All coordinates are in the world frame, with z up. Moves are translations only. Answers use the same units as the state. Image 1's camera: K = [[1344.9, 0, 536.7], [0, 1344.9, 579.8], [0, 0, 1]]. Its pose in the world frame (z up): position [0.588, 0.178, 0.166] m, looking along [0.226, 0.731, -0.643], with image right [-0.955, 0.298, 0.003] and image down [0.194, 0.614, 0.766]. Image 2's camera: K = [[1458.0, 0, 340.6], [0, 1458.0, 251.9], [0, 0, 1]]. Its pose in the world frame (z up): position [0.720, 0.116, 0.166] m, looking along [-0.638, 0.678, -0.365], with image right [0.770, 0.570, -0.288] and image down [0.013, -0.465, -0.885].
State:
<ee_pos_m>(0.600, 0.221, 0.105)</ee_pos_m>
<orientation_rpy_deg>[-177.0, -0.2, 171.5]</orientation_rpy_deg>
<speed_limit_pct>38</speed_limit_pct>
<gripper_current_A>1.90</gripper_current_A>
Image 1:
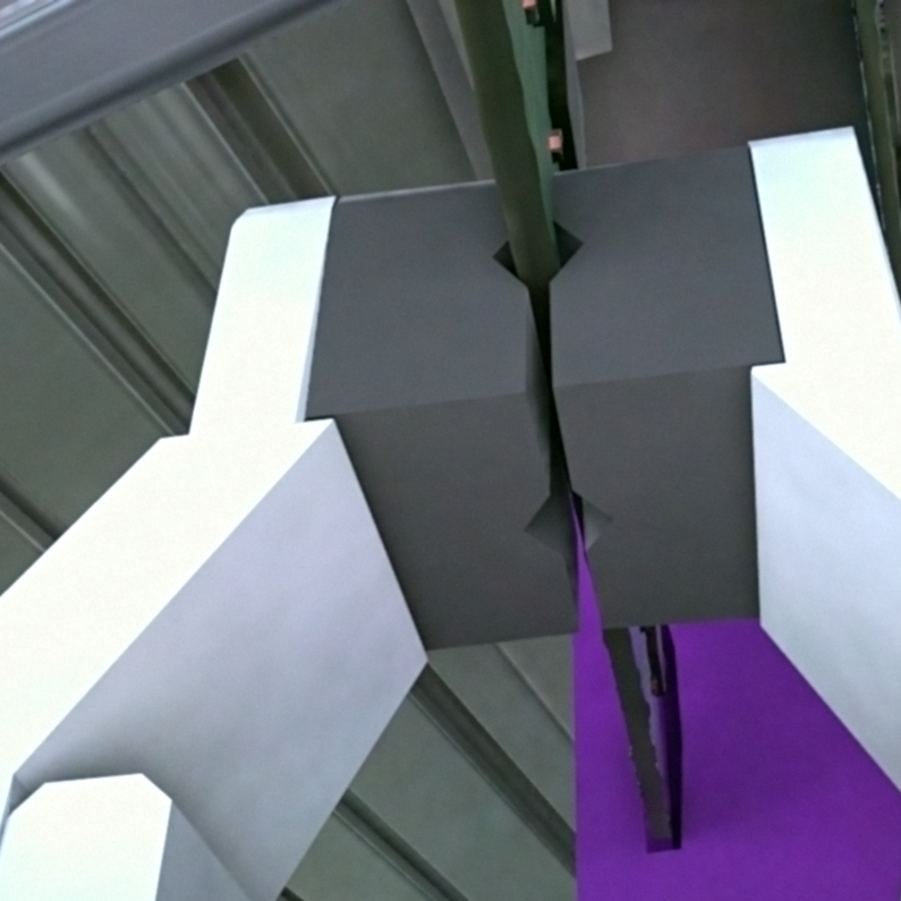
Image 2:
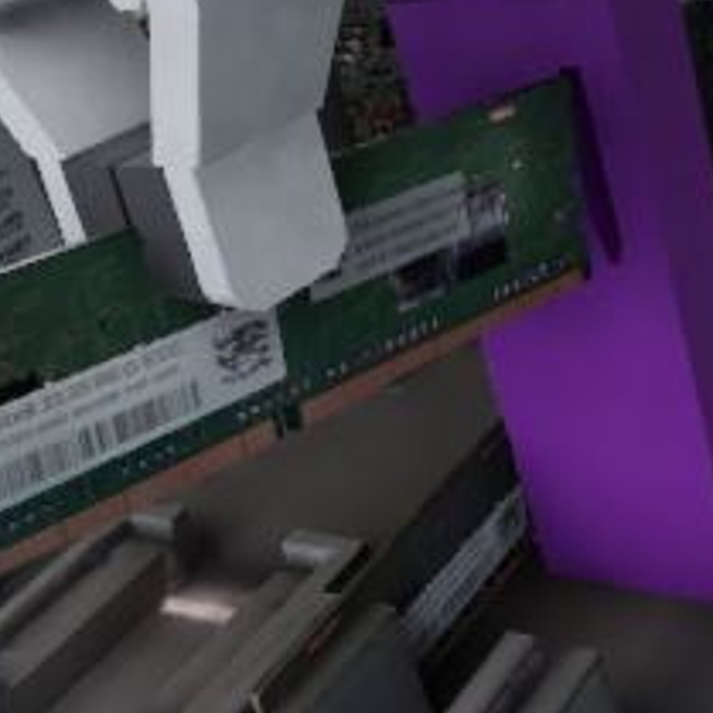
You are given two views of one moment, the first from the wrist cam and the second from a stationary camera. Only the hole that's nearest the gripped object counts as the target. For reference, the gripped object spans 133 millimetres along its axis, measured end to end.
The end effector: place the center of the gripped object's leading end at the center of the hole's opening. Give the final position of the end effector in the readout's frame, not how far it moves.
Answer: (0.600, 0.225, 0.105)
